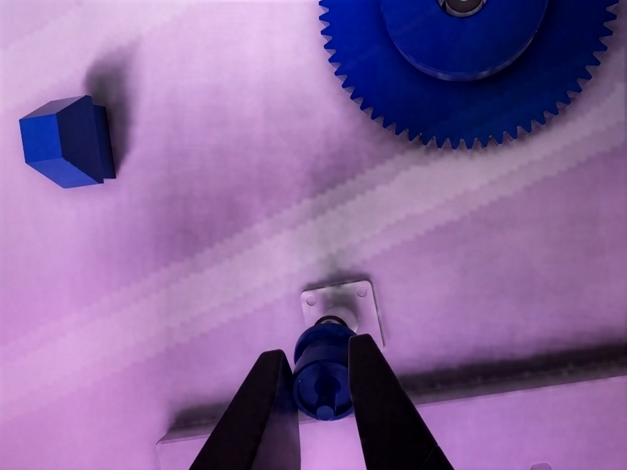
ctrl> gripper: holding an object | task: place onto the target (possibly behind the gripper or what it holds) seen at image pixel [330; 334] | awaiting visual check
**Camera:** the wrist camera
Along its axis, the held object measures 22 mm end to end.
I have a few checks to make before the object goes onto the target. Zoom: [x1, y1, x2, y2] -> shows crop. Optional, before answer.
[250, 290, 400, 440]
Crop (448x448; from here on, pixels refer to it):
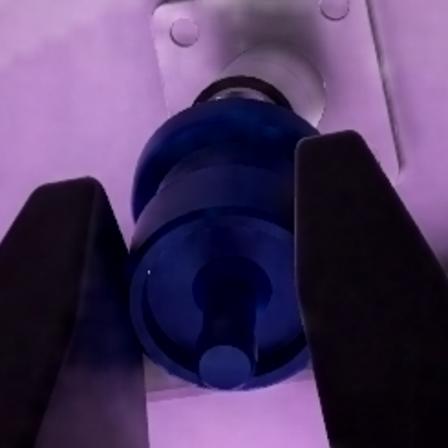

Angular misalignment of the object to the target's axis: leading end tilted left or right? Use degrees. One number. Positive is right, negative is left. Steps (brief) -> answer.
Leading end at (238, 187)
20 mm back along its center line: (227, 347)
If it were straight, that would be at (180, 263)
The difference has a component of 44.0 px right
At about 16.22 px/mm, that's 44.0 / 16.22 = 2.7 mm
Its tail end leans asin(2.7 / 20) = 8° that way, so its leading end points left
Answer: -8

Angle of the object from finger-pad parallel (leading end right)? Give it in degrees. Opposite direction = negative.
-1

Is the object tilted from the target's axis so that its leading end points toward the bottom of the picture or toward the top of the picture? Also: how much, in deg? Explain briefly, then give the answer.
Leading end at (238, 187)
20 mm back along its center line: (227, 347)
If it were straight, that would be at (180, 263)
The difference has a component of 86.0 px toward the bottom of the picture
At about 16.18 px/mm, that's 86.0 / 16.18 = 5.3 mm
Its tail end leans asin(5.3 / 20) = 15° that way, so its leading end points toward the top of the picture
Answer: up, 15°

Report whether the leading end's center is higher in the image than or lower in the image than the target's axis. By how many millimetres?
lower, 2.0 mm

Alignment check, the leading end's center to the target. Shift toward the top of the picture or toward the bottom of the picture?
up

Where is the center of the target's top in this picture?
(241, 134)

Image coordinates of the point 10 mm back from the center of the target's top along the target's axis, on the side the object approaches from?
(215, 164)

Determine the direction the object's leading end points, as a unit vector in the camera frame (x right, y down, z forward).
[0.06, -0.34, 0.94]

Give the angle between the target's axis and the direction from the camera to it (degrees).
16°

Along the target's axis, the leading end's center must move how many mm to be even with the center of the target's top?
8.1 mm

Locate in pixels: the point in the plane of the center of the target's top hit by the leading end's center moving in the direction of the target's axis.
(258, 161)
